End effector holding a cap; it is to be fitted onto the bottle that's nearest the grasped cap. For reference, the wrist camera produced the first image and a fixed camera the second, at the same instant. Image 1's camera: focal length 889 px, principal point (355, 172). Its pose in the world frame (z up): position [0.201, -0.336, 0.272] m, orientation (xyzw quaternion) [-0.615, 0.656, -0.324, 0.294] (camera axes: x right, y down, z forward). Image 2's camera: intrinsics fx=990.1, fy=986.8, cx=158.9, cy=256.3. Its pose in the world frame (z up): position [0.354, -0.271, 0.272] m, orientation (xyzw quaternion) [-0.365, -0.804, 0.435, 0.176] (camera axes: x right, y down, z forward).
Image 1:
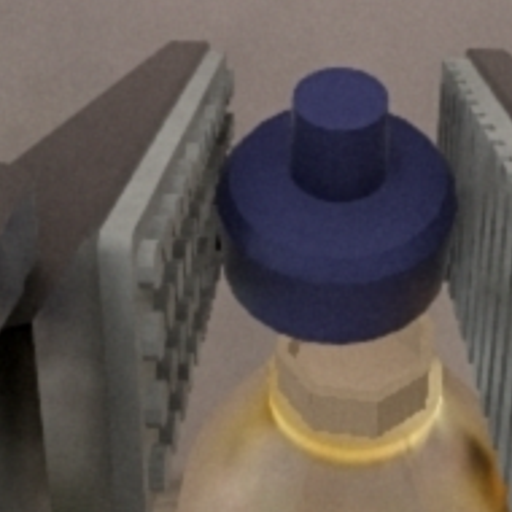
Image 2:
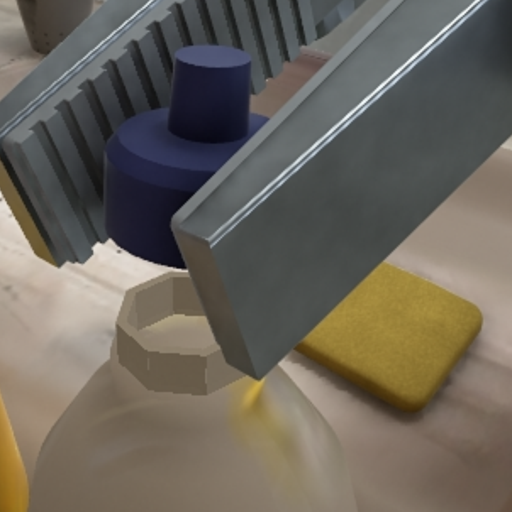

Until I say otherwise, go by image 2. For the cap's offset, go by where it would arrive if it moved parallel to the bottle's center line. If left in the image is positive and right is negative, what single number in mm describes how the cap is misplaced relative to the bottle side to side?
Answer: -2 mm
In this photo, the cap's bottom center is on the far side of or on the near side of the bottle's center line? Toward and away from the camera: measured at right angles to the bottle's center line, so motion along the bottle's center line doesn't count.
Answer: near side
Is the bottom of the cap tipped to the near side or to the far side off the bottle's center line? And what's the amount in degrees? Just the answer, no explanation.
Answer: near side, 6 deg
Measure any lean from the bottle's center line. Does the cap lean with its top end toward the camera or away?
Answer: away
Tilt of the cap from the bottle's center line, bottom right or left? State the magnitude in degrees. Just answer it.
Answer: left, 4 deg
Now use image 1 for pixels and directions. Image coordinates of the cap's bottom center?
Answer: (335, 249)
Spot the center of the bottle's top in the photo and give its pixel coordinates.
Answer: (357, 336)
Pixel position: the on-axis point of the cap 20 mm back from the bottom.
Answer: (340, 113)
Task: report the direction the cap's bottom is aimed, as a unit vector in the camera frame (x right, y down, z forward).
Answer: [-0.04, 0.70, 0.71]
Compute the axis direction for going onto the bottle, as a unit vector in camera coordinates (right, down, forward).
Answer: [-0.01, 0.79, 0.62]
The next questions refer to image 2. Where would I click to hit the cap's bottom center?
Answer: (201, 224)
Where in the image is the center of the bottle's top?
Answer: (186, 310)
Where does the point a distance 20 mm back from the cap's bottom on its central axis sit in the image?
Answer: (212, 72)
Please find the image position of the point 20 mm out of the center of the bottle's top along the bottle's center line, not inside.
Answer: (183, 183)
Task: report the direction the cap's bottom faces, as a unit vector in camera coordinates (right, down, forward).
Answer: [-0.04, 0.88, 0.47]
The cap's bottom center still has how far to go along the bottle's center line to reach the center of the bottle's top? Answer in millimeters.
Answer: 15 mm
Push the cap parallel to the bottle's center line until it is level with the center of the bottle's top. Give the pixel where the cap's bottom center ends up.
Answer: (203, 316)
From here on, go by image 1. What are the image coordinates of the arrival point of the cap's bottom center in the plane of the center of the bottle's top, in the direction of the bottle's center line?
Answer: (335, 339)
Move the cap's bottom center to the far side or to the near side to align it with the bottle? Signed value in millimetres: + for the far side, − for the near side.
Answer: +1
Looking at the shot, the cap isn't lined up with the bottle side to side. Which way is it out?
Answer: Left
